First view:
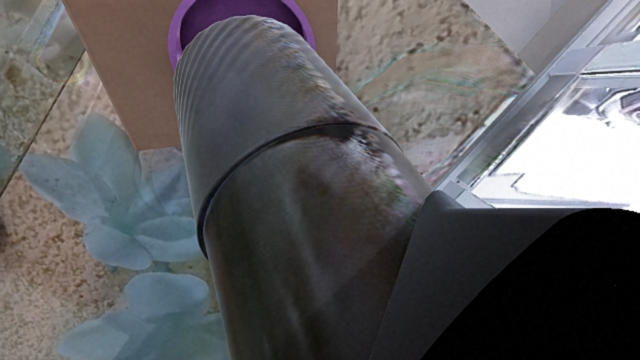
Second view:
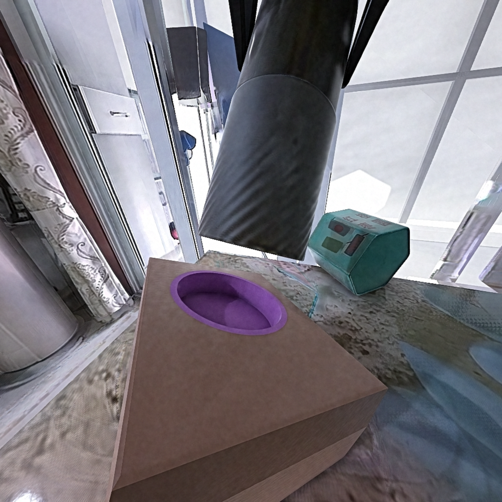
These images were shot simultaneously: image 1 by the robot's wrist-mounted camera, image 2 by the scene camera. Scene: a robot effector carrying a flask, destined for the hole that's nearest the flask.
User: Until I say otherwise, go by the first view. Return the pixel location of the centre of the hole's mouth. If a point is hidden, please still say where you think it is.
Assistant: (246, 59)
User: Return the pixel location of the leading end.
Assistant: (252, 93)
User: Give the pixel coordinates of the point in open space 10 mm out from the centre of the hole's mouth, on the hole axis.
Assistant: (246, 65)
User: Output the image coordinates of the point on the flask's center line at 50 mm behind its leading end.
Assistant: (278, 145)
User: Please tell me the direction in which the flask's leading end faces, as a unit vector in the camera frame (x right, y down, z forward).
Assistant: [-0.37, -0.64, 0.67]
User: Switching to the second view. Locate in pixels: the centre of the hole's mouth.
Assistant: (231, 294)
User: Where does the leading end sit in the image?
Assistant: (250, 248)
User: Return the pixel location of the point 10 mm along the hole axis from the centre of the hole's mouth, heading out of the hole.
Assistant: (235, 283)
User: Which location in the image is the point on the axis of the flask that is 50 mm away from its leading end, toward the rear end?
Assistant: (266, 183)
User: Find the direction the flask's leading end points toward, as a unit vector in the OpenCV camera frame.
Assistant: [-0.24, 0.97, 0.02]
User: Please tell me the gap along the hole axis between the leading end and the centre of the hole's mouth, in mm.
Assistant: 38.6 mm
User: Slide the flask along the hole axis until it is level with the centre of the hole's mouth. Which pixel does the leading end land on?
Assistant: (235, 294)
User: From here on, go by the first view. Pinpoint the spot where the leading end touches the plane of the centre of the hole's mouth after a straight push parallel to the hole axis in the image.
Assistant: (249, 64)
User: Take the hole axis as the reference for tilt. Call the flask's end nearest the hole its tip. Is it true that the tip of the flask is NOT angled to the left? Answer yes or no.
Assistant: no
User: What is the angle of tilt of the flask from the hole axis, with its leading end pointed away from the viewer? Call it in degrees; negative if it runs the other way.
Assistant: 0
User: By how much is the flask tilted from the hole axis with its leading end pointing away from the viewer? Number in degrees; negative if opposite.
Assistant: 0
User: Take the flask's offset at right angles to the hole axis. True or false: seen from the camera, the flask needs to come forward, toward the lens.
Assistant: True
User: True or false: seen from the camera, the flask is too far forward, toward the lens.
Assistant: False
